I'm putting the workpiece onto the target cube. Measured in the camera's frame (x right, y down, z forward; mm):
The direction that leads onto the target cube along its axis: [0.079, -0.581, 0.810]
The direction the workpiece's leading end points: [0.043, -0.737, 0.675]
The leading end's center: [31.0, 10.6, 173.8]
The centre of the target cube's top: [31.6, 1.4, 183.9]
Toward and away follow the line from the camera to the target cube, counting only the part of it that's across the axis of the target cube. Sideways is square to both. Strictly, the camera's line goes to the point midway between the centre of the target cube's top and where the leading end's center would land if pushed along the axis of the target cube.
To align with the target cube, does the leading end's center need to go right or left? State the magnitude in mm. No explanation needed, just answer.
0 mm
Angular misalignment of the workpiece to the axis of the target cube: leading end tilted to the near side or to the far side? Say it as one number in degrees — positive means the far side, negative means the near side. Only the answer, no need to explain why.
-12
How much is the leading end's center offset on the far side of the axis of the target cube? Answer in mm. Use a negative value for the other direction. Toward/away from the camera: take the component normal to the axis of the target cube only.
2
